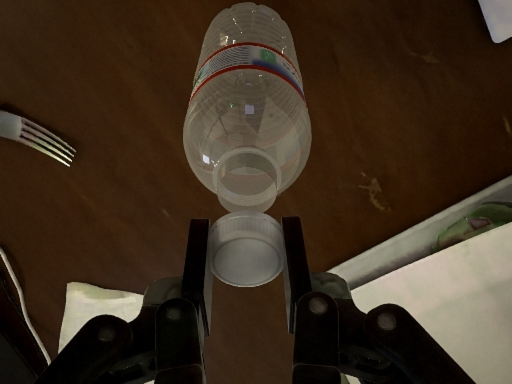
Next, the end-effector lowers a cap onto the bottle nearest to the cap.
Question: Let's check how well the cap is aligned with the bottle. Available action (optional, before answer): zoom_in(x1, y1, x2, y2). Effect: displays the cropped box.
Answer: zoom_in(160, 150, 320, 310)
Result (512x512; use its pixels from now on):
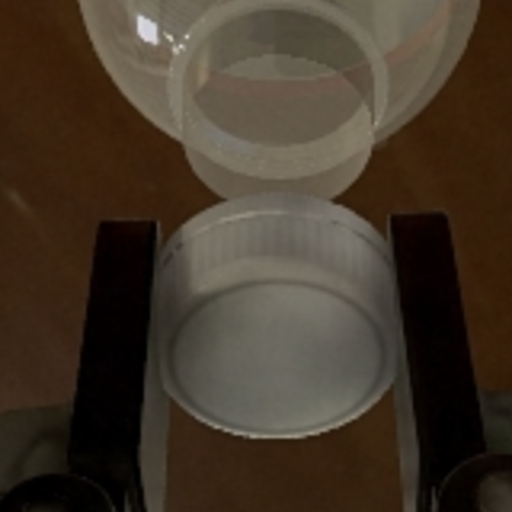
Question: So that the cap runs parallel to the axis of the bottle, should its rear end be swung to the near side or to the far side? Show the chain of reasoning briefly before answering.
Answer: If it were straight, the cap would be seen about 40° from end-on
It's seen about 43° from end-on
Its rear end leans 43 - 40 = 3° to the far side, so its leading end points to the near side
Answer: near side
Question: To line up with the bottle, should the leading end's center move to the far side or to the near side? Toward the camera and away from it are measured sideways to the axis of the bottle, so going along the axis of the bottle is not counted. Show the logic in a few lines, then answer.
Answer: Leading end at (276, 286), bottle at (278, 136)
Gap along the axis ≈ 24.9 mm
Pushed straight on, it lands at (278, 162)
Its miss has a component of 25.7 px to the far side
Scale that way ≈ 6.36 px/mm
Offset = 25.7 / 6.36 = 4.0 mm
Answer: near side
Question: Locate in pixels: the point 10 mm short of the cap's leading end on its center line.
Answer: (277, 348)
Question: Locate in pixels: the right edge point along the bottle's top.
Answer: (375, 137)
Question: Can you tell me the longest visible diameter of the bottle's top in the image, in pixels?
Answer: 193
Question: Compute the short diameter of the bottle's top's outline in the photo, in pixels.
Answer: 158
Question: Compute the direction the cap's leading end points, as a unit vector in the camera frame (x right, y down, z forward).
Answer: [-0.02, -0.60, 0.80]
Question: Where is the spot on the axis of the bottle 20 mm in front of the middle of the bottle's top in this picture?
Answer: (276, 233)
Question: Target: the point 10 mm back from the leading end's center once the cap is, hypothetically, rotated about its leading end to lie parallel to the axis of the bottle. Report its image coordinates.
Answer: (275, 345)
